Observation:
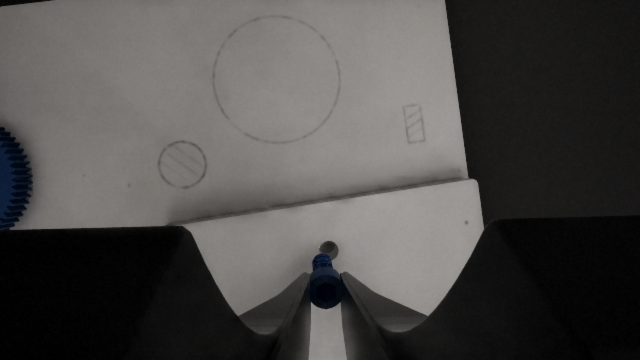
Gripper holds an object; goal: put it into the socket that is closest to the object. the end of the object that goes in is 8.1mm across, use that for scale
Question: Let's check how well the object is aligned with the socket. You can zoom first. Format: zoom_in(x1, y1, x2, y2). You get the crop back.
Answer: zoom_in(270, 220, 370, 320)
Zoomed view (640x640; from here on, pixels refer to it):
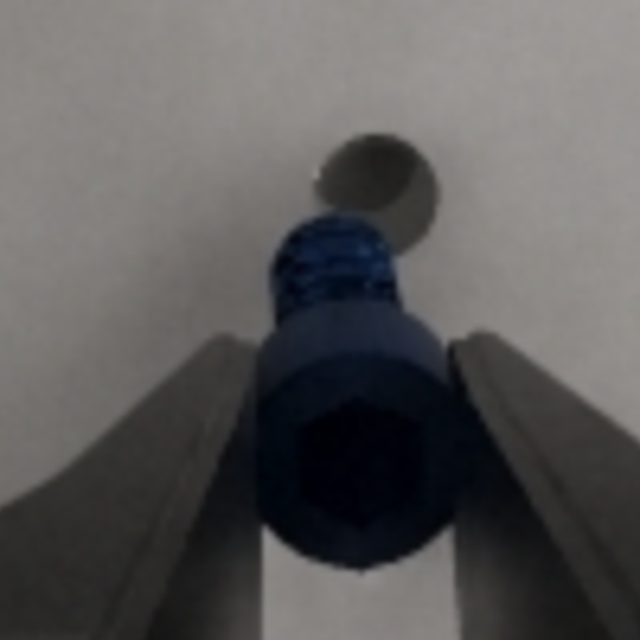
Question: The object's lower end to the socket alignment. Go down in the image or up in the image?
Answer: Up
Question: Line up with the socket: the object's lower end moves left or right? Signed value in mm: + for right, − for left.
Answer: 4.2
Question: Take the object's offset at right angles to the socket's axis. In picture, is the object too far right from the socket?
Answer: No
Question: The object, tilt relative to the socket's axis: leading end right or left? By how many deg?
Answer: Right, 1 degree
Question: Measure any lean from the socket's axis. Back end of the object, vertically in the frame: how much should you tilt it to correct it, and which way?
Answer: 7°, up
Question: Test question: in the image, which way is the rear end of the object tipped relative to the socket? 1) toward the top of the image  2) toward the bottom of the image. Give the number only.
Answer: 2
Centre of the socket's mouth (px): (376, 197)
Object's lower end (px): (332, 270)
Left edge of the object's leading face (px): (270, 270)
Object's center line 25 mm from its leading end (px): (355, 437)
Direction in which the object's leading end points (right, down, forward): [-0.05, -0.14, 0.99]
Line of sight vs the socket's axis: 14 degrees
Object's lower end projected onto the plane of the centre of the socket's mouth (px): (317, 218)
